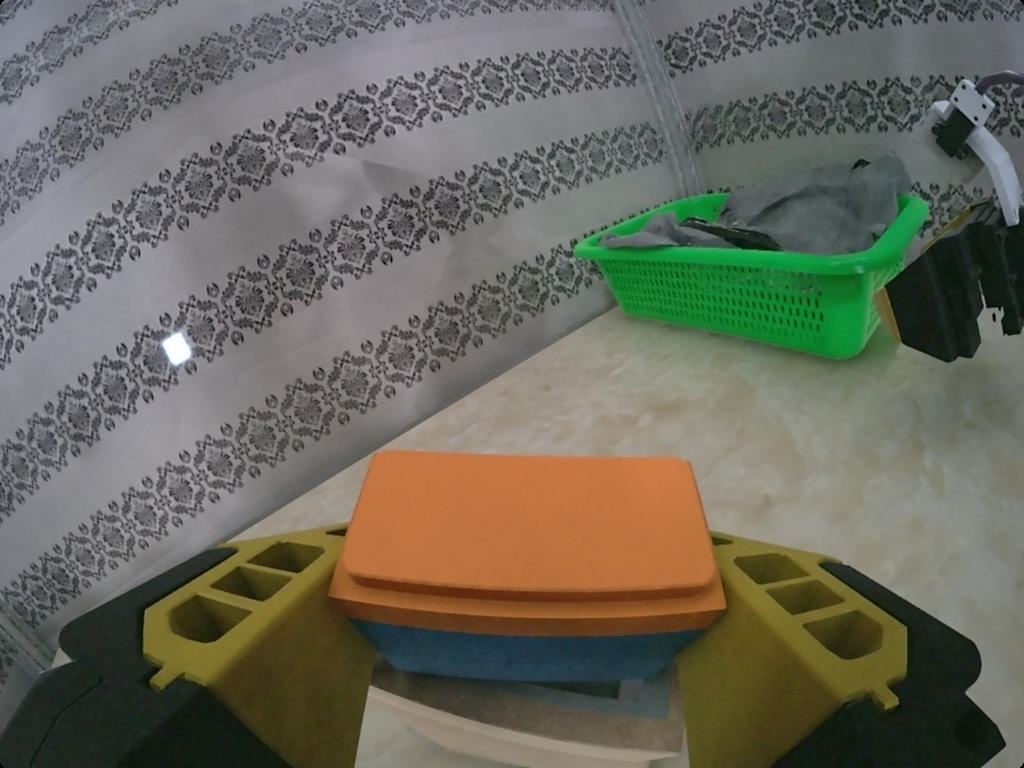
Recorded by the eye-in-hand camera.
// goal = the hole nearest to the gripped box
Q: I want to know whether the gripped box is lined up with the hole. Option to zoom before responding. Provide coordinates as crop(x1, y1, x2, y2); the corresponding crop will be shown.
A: crop(260, 248, 780, 768)
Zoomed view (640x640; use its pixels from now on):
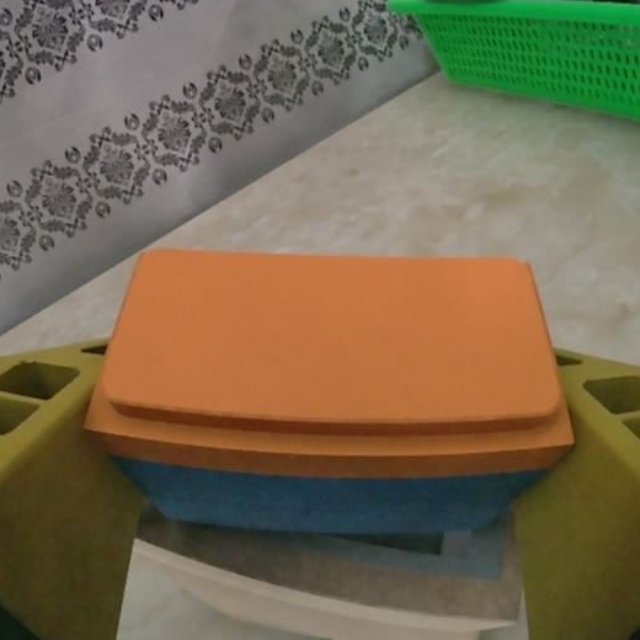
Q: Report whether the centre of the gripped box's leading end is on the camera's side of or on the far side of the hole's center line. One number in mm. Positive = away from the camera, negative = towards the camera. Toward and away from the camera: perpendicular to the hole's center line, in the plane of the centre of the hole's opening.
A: -3
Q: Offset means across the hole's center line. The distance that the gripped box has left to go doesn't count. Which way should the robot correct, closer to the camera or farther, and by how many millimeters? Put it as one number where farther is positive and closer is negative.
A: +3 mm
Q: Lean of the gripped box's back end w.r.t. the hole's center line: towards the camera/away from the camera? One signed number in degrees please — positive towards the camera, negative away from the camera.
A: 0
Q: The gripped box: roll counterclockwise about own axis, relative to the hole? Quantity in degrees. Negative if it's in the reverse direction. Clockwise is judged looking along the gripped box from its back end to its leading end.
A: 12
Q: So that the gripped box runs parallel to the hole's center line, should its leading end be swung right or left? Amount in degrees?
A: Left, 1 degree
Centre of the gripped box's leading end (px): [327, 462]
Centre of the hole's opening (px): [327, 455]
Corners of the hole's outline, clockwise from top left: [210, 354], [485, 412], [467, 559], [154, 484]
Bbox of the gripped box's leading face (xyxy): [166, 388, 482, 528]
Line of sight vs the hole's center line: 20 degrees
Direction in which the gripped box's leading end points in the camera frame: [0.01, 0.77, 0.63]
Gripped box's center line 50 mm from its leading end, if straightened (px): [337, 341]
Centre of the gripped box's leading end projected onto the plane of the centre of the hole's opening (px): [326, 468]
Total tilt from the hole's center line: 1 degree
